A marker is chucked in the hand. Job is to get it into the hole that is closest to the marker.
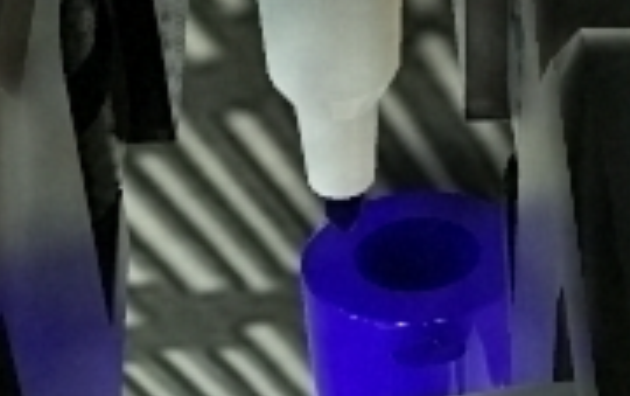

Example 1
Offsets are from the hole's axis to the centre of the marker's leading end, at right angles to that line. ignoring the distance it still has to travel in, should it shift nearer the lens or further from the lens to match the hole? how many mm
further from the lens, 1 mm
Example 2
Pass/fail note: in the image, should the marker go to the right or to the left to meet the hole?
To the right
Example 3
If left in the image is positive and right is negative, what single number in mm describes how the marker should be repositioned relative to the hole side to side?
-7 mm
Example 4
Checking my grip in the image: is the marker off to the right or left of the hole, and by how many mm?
Left, 7 mm
